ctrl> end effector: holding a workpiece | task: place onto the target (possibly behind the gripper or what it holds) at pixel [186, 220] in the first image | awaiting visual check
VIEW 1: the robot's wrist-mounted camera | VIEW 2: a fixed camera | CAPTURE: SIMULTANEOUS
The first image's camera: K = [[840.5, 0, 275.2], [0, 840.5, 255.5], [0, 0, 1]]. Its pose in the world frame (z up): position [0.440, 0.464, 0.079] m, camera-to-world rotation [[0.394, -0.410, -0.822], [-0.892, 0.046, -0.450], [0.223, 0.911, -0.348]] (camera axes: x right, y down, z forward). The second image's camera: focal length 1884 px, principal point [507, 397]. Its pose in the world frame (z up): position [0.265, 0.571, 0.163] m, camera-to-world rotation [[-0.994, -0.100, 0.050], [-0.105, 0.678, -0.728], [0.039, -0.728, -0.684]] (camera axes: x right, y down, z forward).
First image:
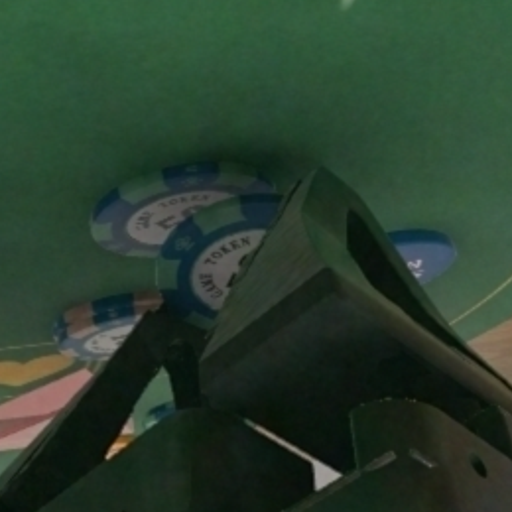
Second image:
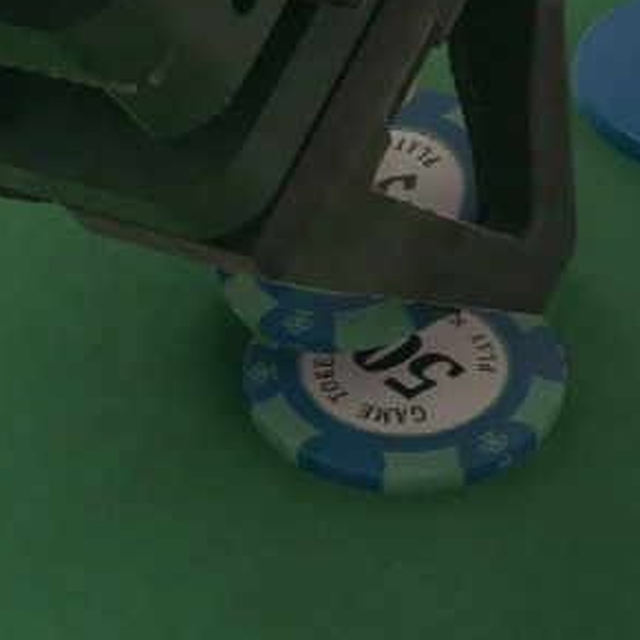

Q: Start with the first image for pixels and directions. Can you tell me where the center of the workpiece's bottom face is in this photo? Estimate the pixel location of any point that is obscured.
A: [252, 263]
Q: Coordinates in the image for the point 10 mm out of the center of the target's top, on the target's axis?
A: [195, 263]
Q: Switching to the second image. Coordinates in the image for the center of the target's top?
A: [404, 361]
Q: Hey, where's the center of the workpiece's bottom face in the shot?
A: [372, 224]
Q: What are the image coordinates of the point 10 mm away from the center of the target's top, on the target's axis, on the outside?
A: [404, 299]
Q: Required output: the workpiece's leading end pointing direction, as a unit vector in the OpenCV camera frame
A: [0.30, 0.56, 0.77]
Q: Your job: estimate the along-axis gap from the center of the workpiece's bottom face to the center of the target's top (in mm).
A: 13
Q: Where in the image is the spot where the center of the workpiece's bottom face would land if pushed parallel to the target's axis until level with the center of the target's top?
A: [373, 304]
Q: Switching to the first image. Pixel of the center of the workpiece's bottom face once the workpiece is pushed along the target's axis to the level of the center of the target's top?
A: [239, 207]
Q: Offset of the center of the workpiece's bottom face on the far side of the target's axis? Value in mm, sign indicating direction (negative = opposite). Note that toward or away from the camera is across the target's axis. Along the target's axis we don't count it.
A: -1
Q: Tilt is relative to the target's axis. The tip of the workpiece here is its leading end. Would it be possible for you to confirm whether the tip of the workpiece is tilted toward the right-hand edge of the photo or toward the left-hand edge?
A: It is tilted toward the right-hand edge.
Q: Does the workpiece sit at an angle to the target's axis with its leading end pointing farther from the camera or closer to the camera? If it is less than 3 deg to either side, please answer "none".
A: Farther
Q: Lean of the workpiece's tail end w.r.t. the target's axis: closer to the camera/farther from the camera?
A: Closer
